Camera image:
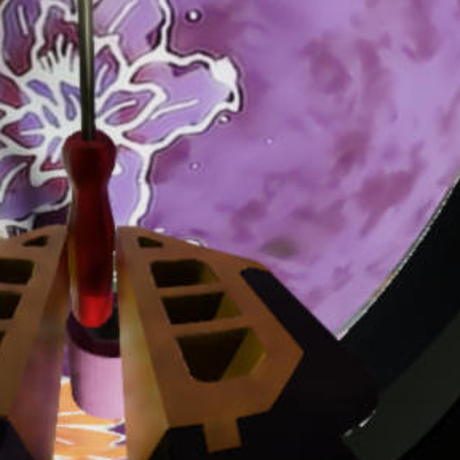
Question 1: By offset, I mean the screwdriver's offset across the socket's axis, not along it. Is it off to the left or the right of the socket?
left

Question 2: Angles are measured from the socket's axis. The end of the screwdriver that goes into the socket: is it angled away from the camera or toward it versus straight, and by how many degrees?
Away from the camera, 4.9°

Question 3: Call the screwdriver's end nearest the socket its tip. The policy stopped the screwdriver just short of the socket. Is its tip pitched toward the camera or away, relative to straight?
Its tip is pitched away from the camera.

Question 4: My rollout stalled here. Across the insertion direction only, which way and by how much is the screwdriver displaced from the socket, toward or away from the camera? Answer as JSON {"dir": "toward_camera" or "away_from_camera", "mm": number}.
{"dir": "toward_camera", "mm": 3.5}

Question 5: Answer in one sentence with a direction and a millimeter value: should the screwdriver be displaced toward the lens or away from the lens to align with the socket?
It should be displaced 3.5 mm away from the lens.
